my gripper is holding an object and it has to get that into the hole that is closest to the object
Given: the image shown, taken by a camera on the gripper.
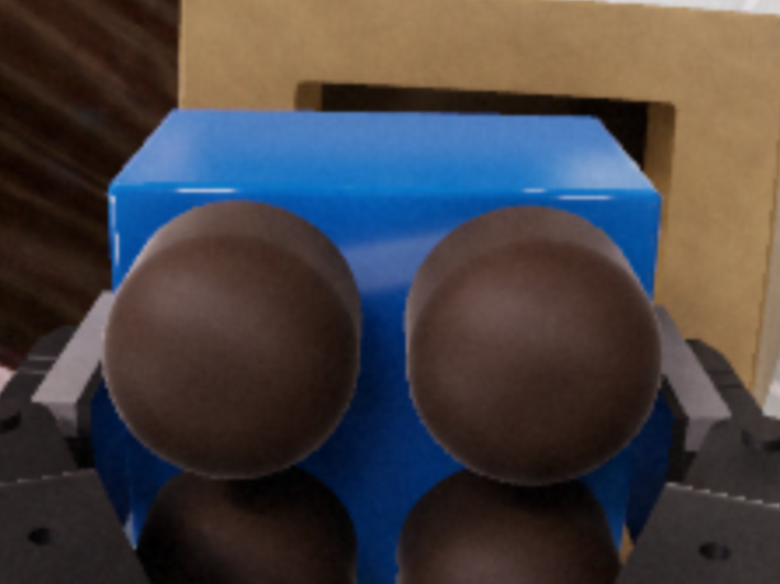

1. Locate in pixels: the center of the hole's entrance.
(475,278)
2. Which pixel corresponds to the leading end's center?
(381,315)
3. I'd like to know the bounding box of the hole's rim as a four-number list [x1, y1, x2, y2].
[285, 80, 677, 461]
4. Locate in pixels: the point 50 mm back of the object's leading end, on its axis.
(379,492)
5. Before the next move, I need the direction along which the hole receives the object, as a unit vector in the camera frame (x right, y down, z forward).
[0.11, -0.17, 0.98]
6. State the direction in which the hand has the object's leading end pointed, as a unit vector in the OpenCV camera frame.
[0.03, -0.28, 0.96]
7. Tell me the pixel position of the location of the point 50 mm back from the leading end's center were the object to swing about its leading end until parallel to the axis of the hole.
(338,445)
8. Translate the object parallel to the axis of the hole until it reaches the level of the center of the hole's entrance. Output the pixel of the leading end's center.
(393,277)
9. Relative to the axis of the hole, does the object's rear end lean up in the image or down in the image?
Down
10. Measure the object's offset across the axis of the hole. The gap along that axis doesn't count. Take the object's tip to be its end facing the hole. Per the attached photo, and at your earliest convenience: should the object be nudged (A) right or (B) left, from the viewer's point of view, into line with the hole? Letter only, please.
A
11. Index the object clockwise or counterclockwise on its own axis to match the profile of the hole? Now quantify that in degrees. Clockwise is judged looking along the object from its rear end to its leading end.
Clockwise, 1°
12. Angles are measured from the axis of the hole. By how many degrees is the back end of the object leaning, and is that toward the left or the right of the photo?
5°, toward the right.
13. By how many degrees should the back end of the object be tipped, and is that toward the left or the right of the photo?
5°, toward the left.
